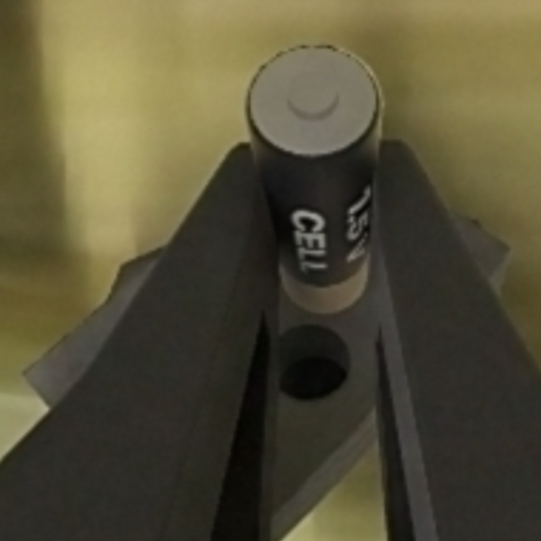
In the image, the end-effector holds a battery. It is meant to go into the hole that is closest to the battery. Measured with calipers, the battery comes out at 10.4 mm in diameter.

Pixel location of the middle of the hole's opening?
(308, 361)
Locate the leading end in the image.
(324, 274)
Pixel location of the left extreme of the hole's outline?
(266, 368)
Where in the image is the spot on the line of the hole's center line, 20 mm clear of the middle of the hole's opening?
(295, 302)
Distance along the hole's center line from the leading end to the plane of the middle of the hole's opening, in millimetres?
20 mm
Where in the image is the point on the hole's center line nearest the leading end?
(295, 301)
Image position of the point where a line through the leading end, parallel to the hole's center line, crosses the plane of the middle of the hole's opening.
(332, 337)
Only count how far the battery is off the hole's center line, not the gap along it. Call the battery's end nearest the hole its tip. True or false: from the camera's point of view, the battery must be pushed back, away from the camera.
False
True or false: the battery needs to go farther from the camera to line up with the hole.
False
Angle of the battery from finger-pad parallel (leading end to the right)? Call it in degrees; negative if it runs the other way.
-1
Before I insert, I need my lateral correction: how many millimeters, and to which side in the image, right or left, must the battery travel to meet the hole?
4 mm, left
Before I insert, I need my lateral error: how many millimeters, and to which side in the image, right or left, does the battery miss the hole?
4 mm, right
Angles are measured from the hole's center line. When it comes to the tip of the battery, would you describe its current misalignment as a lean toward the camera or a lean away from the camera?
Away
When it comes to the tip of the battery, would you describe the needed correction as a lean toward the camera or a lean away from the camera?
Toward
